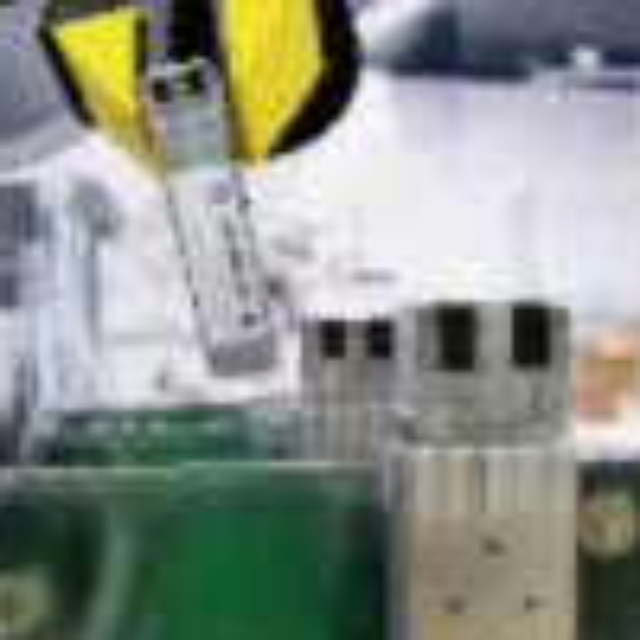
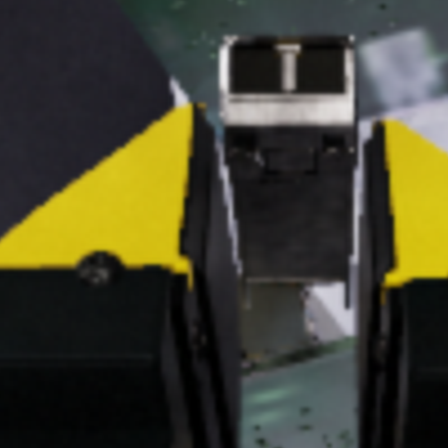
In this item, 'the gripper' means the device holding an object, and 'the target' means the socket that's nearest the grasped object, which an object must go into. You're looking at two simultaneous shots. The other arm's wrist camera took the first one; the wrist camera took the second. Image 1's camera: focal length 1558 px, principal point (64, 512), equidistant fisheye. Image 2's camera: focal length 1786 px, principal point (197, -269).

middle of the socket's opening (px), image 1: (290, 391)
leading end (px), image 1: (248, 372)
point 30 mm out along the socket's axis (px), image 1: (285, 229)
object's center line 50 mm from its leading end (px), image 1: (185, 106)
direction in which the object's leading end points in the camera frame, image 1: [0.23, 0.96, 0.14]
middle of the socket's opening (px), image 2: (248, 316)
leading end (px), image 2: (297, 279)
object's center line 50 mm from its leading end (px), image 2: (289, 102)
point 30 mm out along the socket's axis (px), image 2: (188, 250)
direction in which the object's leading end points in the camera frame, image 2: [0.06, 0.61, 0.79]
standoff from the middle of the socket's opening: 4 mm
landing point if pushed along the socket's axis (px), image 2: (303, 286)
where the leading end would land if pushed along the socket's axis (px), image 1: (249, 393)

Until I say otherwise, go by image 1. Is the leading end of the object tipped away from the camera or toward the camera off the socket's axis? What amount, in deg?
away, 4°

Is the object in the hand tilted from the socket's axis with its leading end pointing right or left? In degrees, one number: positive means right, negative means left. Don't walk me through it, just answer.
11

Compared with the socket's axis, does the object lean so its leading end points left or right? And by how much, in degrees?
right, 11°

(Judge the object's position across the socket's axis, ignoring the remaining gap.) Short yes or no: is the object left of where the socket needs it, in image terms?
Yes

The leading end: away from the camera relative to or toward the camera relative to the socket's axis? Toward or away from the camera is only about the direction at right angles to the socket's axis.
toward

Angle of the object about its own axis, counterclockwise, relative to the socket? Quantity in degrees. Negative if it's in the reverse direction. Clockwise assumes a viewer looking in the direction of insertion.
-12

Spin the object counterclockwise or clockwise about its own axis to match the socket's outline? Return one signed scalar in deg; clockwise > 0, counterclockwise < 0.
-12
